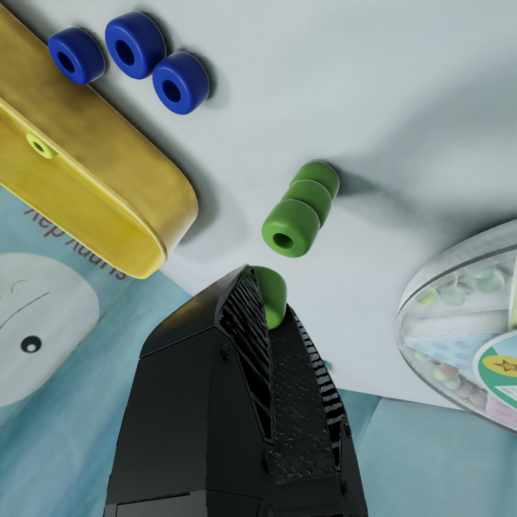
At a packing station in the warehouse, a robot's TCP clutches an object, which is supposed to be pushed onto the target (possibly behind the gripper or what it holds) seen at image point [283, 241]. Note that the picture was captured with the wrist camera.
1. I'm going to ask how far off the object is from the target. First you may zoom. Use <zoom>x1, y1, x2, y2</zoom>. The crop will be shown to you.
<zoom>220, 200, 350, 330</zoom>
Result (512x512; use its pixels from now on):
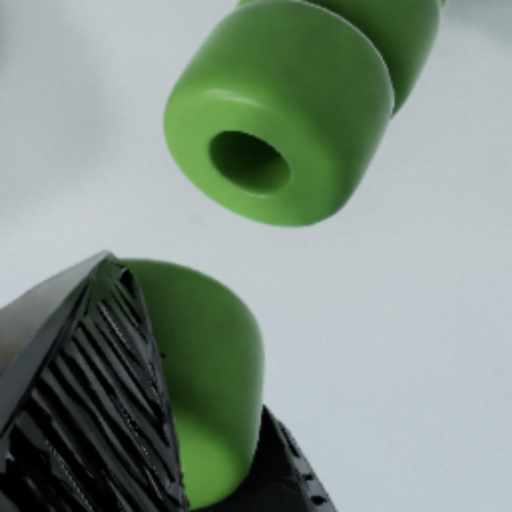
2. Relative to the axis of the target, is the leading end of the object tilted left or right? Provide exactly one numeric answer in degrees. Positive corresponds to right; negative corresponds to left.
-16
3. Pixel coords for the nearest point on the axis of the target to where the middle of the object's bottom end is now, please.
[157, 321]
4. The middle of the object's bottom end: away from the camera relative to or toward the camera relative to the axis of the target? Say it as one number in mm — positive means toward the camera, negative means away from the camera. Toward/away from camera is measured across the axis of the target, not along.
-0.5
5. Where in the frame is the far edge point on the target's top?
[221, 211]
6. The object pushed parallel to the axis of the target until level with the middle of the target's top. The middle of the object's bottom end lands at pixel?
[243, 164]
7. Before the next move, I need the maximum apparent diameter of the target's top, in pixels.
199 px
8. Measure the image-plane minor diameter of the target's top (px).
117 px
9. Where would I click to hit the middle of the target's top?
[248, 165]
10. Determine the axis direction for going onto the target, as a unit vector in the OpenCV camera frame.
[0.45, -0.73, 0.51]
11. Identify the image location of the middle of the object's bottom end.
[151, 320]
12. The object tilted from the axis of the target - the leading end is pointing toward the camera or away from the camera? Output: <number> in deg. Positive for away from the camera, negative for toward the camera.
+10
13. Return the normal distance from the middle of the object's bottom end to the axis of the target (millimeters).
0.8 mm
